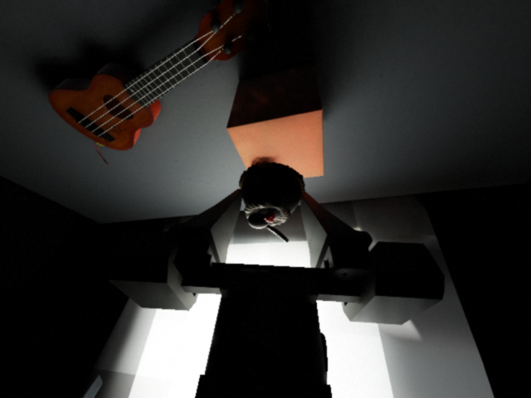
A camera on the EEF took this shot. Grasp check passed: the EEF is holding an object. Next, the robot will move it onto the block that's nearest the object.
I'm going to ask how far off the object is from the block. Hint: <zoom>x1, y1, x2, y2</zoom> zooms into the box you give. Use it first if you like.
<zoom>150, 30, 400, 280</zoom>
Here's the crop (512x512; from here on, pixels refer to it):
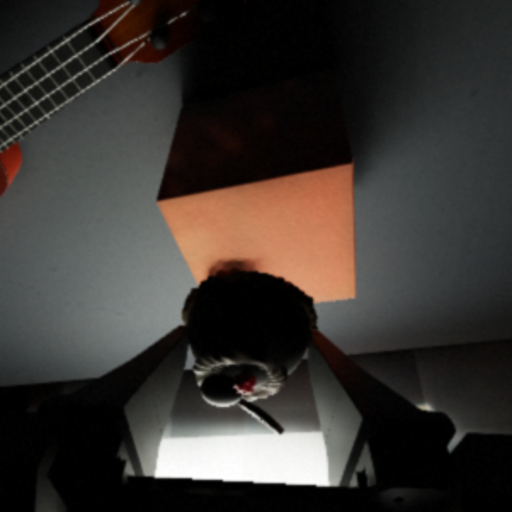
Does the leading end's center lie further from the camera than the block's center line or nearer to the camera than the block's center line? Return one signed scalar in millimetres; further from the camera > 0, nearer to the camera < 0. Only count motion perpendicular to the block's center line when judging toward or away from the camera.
-15.4
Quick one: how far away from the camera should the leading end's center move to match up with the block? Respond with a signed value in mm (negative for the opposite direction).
15.4
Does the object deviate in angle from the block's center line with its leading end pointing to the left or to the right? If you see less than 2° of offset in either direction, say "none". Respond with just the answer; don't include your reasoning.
none
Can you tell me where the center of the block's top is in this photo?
(267, 255)
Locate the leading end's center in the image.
(250, 316)
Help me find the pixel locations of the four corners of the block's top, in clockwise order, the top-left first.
(154, 200), (354, 161), (356, 298), (212, 315)
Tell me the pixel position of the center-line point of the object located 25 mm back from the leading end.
(246, 359)
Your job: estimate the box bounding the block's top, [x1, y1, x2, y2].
[154, 161, 356, 315]
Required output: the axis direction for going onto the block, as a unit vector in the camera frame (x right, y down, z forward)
[0.06, -0.83, 0.55]
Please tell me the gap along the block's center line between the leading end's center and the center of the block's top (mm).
58.6 mm
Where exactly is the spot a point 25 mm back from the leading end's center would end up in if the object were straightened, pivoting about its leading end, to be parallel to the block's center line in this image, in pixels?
(247, 359)
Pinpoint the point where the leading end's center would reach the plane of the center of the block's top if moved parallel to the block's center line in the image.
(254, 234)
